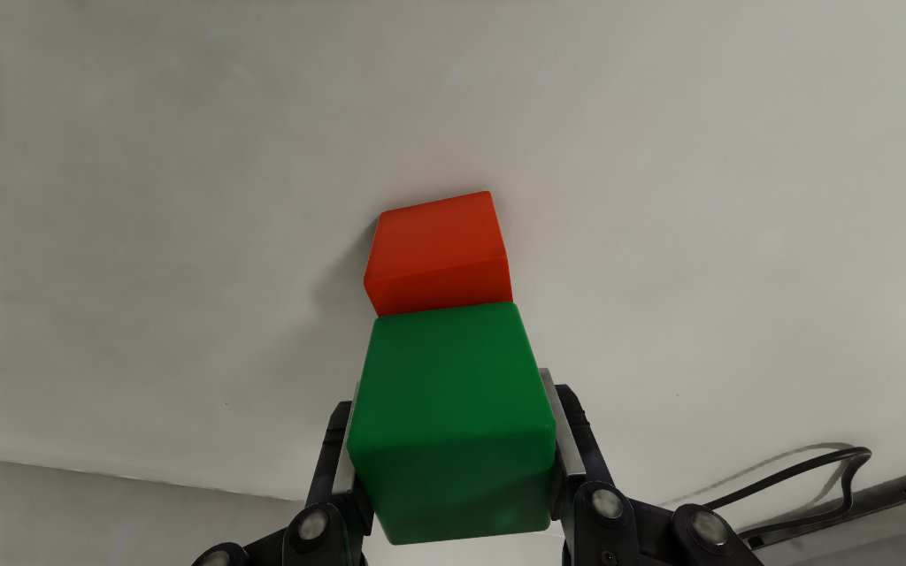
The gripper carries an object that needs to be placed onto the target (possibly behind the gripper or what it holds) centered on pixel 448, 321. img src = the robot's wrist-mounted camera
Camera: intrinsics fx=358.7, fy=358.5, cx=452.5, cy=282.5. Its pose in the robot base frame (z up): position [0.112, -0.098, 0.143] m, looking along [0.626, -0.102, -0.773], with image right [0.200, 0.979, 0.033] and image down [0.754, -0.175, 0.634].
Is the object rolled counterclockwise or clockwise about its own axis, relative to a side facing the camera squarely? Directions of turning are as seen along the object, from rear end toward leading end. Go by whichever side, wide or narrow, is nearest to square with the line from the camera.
Counterclockwise
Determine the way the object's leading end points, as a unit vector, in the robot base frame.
[0.13, -0.03, -0.99]
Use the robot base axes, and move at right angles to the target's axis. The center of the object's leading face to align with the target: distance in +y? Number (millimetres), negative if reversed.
1.6
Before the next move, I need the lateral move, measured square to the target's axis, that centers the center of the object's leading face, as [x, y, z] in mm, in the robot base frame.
[-14.4, 1.6, 0.0]
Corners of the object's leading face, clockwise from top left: (373, 314), (515, 297), (518, 397), (401, 410)
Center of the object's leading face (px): (452, 359)
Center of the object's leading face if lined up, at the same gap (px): (448, 334)
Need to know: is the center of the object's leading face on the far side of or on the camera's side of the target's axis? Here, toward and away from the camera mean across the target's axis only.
Far side
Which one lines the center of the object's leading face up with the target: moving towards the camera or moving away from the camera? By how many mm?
Towards, 14.4 mm
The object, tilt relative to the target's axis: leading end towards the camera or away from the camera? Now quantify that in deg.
Away, 7 degrees
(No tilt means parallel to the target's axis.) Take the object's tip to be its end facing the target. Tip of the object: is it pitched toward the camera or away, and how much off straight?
Away, 7°
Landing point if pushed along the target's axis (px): (452, 346)
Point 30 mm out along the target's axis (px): (450, 391)
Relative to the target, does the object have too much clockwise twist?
Yes.
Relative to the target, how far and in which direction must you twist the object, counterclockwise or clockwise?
Twist it 5° counterclockwise.
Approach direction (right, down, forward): [-0.03, -0.63, 0.77]
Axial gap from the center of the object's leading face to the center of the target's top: 6.4 mm
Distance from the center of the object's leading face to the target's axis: 14.5 mm
